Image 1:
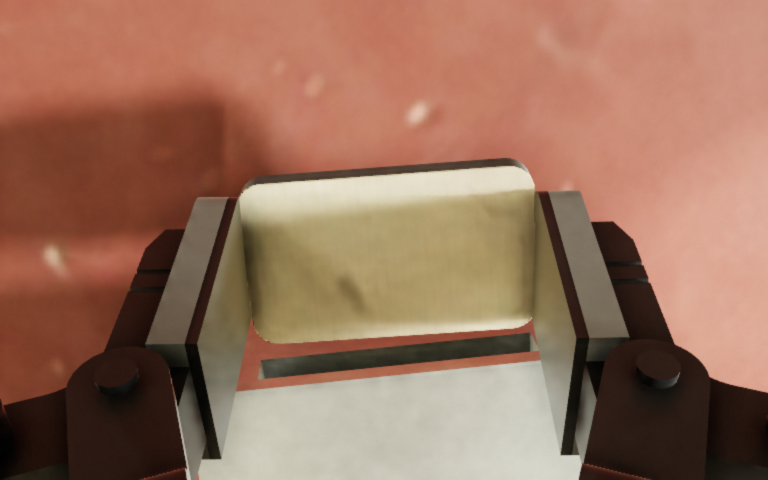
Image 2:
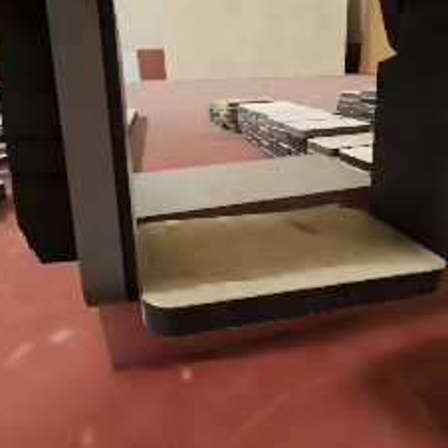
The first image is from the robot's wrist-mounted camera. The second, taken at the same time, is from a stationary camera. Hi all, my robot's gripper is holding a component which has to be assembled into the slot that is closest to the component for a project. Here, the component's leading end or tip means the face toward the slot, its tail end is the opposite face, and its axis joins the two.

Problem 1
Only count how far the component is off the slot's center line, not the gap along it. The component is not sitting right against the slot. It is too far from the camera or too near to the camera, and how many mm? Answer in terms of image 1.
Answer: Too near to the camera, by 4.7 mm.
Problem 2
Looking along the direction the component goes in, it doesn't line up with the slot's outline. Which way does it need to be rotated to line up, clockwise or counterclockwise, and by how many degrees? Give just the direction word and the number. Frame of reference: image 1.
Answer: counterclockwise 4.0
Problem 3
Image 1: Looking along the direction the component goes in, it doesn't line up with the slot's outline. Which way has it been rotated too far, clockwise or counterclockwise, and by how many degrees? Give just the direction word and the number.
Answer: clockwise 4.0
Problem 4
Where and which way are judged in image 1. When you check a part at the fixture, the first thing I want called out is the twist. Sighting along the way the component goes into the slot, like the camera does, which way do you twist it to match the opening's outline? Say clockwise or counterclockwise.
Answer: counterclockwise
